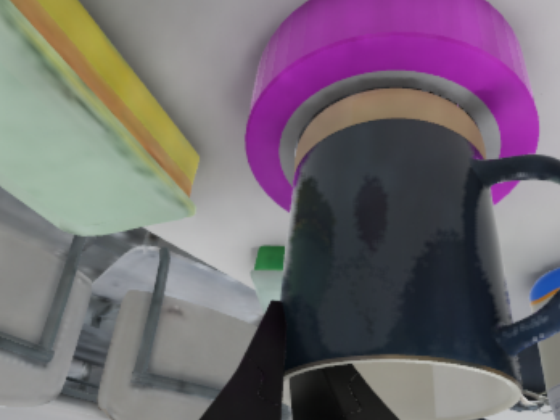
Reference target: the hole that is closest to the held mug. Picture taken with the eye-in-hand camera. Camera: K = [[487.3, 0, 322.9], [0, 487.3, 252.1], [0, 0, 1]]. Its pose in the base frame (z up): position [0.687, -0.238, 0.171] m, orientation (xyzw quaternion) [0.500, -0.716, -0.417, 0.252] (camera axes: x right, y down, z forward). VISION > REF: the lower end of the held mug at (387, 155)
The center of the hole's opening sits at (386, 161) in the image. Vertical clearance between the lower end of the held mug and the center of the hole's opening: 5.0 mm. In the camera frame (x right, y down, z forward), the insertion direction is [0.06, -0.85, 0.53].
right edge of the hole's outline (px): (482, 157)
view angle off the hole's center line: 47.6 deg
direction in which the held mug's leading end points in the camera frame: [0.05, -0.86, 0.51]
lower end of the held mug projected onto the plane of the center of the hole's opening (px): (387, 147)

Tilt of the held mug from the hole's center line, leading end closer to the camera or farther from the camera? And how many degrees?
0.8 deg closer

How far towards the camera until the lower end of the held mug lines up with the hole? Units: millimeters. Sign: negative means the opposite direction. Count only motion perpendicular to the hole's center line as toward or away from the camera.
-9.0

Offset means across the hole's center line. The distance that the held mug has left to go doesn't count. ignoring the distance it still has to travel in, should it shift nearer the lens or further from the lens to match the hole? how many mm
further from the lens, 9.0 mm

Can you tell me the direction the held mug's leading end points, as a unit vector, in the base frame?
[0.01, 0.00, -1.00]

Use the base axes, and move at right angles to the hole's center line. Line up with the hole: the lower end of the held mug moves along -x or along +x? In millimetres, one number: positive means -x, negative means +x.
8.6

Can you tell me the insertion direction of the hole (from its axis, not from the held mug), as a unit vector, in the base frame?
[0.00, 0.00, -1.00]
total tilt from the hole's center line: 0.8 deg
